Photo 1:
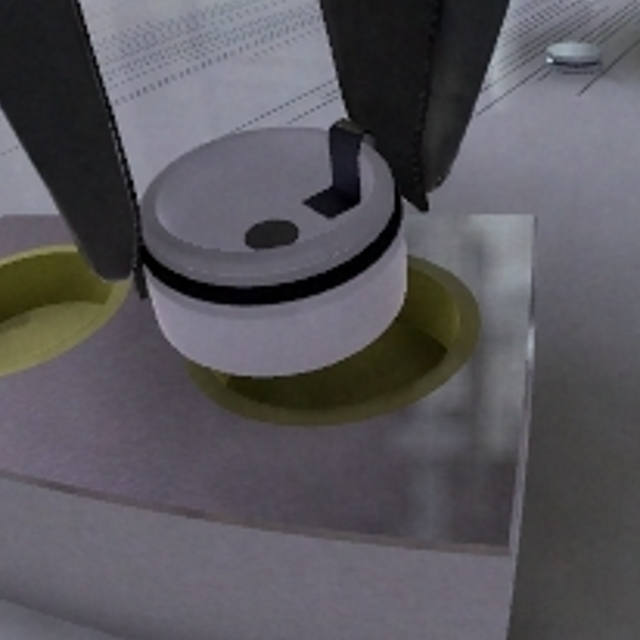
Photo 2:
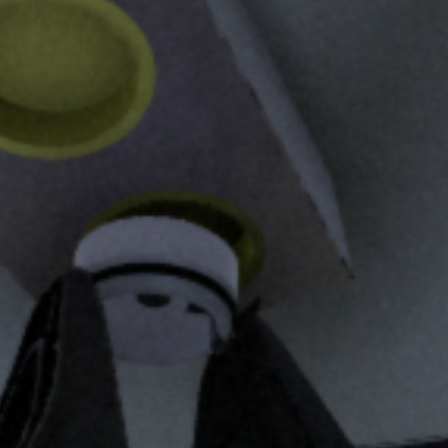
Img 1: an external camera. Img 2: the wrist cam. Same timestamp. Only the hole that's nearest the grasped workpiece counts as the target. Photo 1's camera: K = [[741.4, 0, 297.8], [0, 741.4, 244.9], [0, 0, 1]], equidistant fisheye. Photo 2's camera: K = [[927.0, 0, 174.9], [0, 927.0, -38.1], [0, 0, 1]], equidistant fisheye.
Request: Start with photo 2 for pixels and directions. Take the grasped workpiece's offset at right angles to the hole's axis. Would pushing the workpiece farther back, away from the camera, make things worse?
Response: No
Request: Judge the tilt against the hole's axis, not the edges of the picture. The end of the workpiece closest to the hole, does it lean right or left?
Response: It leans right.
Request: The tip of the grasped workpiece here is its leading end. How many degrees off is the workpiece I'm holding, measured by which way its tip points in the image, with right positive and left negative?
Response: 4°
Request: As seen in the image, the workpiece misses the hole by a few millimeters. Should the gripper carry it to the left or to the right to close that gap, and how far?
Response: To the right, 2.7 mm
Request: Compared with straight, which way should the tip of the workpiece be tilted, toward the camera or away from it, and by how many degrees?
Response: Away from the camera, 7°
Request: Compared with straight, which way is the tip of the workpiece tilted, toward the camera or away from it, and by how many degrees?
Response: Toward the camera, 7°
